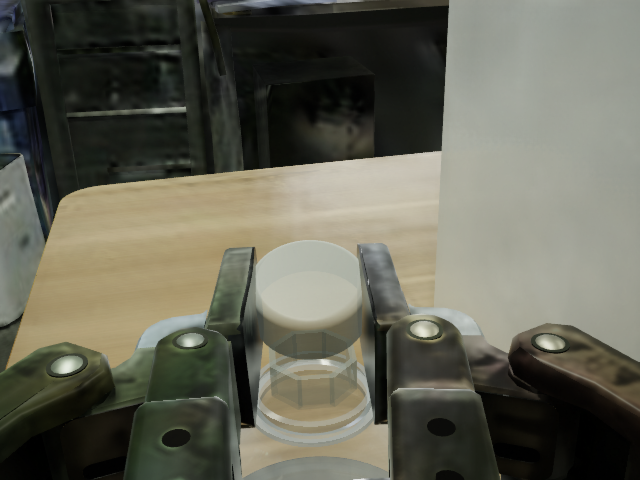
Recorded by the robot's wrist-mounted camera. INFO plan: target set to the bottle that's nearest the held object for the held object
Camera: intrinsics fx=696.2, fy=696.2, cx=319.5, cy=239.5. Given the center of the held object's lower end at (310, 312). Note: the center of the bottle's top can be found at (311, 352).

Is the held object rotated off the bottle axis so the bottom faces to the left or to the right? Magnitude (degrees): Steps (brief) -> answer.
Bottom at (310, 312)
10 mm back along its center line: (308, 282)
If it were straight, that would be at (308, 272)
The difference has a component of 0.6 px to the left
At about 4.69 px/mm, that's 0.6 / 4.69 = 0.1 mm
Its upper end leans asin(0.1 / 10) = 1° that way, so its bottom points to the right
Answer: 1° right

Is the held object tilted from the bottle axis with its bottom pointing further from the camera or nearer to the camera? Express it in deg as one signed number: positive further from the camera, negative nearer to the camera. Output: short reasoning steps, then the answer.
If it were straight, the held object would be seen about 59° from end-on
It's seen about 40° from end-on
Its upper end leans 59 - 40 = 19° nearer to the camera, so its bottom points further from the camera
Answer: +19

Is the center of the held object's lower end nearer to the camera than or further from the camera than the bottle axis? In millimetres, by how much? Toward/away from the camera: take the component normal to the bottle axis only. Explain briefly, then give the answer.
Bottom at (310, 312), bottle at (311, 352)
Gap along the axis ≈ 7.4 mm
Pushed straight on, it lands at (311, 341)
Its miss has a component of 12.0 px further from the camera
Scale that way ≈ 2.54 px/mm
Offset = 12.0 / 2.54 = 4.7 mm
Answer: 4.7 mm further

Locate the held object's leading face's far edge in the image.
(308, 271)

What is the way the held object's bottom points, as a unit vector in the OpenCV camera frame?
[0.03, 0.72, 0.70]
